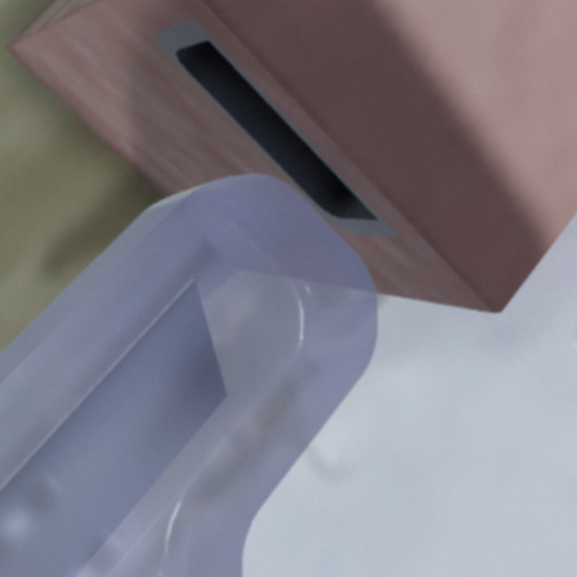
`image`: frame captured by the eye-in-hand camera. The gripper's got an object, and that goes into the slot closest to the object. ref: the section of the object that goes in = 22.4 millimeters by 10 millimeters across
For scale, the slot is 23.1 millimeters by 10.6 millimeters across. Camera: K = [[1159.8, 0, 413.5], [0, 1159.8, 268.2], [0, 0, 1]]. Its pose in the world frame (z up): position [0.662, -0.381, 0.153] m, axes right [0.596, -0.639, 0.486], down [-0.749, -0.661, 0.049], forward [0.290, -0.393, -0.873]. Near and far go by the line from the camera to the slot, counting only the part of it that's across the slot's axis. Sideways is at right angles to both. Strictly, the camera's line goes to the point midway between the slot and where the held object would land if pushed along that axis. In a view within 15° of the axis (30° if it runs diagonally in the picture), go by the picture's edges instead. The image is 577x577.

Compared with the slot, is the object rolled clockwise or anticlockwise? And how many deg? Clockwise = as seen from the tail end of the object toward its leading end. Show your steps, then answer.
Across its leading end, its midline runs from (254, 175) to (355, 293)
Matched to the slot, that would run from (255, 174) to (354, 293)
So it's rolled about 1° anticlockwise
So: Anticlockwise, 1°
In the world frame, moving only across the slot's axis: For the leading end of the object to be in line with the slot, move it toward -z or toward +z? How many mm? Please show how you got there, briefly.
Move to the right ≈ -8.2 mm, along [0.00, -0.96, 0.29]
Move away from the viewer ≈ 4.6 mm, along [0.00, -0.29, -0.96]
z: -8.2 × 0.29 + 4.6 × -0.96 = -6.8 mm
So: -z, 6.8 mm
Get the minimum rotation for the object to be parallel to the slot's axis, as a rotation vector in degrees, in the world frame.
[0, -12, 5]
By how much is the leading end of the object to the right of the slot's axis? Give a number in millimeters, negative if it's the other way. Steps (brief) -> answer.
Leading end at (306, 235), slot at (274, 136)
Gap along the axis ≈ 6.6 mm
Pushed straight in, it lands at (350, 182)
Its miss has a component of 88.2 px to the right
Scale that way ≈ 10.8 px/mm
Offset = 88.2 / 10.8 = 8.2 mm
So: 8.2
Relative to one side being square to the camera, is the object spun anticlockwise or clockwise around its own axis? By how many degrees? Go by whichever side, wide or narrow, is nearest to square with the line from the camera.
Clockwise, 19°
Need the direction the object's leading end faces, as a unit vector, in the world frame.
[0.97, -0.09, -0.21]
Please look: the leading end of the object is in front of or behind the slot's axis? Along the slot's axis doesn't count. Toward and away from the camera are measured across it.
In front
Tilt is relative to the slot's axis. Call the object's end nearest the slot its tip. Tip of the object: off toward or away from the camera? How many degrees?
Away, 13°
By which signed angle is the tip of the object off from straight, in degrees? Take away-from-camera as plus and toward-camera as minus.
+13°
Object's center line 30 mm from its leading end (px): (81, 494)
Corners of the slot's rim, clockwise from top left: (169, 52), (208, 40), (378, 220), (329, 217)
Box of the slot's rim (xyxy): [169, 40, 378, 220]
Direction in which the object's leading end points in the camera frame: [0.53, -0.68, 0.50]
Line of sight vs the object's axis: 62°
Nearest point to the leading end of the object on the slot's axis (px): (229, 187)
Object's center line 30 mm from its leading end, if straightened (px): (80, 504)
